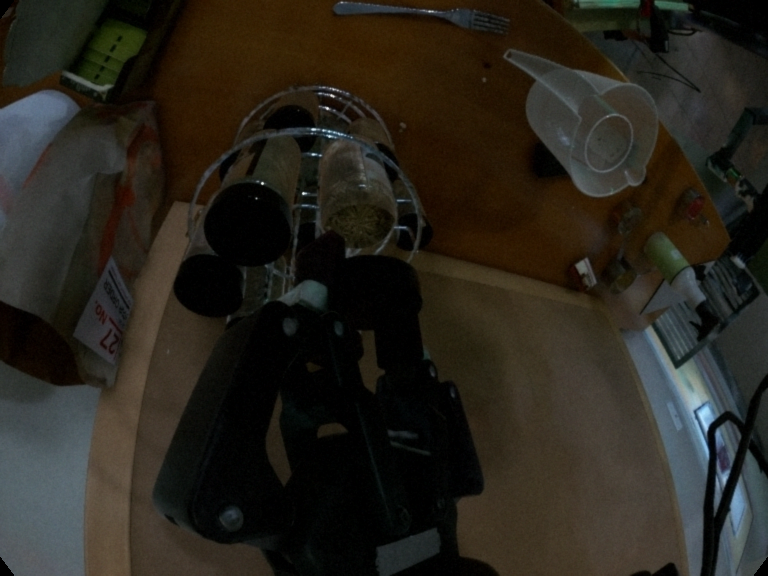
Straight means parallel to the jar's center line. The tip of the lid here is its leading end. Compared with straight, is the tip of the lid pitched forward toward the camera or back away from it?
The tip is pitched forward toward the camera.

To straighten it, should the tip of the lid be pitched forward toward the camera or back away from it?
The tip should be pitched back away from the camera.

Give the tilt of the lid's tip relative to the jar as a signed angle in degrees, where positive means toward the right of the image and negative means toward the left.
+5°
